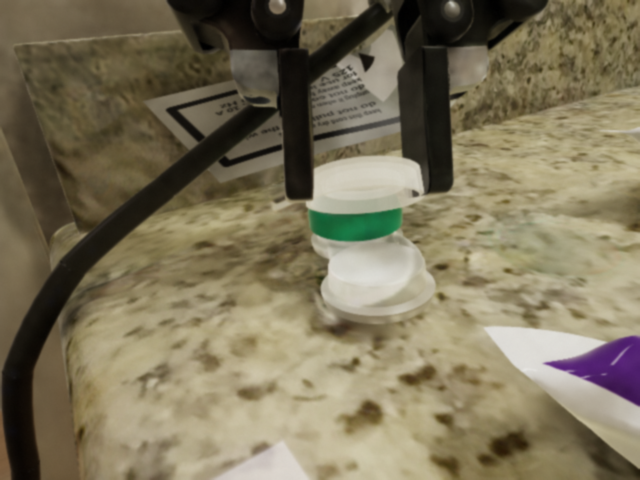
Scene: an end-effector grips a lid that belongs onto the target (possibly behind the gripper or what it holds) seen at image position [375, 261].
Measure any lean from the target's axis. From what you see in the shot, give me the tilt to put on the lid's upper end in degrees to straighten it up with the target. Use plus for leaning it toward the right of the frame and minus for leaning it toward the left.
2°
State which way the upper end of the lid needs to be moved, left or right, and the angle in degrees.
Right, 2 degrees
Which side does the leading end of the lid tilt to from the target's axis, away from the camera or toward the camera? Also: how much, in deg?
Toward, 34°
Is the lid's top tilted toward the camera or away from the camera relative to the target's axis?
Away
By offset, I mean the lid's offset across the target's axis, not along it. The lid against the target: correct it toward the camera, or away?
toward the camera
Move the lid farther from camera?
No
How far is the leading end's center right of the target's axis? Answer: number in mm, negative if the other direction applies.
-2.3
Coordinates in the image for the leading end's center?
(364, 202)
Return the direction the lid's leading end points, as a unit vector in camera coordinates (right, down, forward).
[0.06, 0.99, -0.16]
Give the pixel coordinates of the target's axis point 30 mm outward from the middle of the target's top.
(371, 155)
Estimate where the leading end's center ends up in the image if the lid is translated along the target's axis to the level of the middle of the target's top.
(367, 255)
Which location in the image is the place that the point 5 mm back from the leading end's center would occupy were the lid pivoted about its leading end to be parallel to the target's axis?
(363, 184)
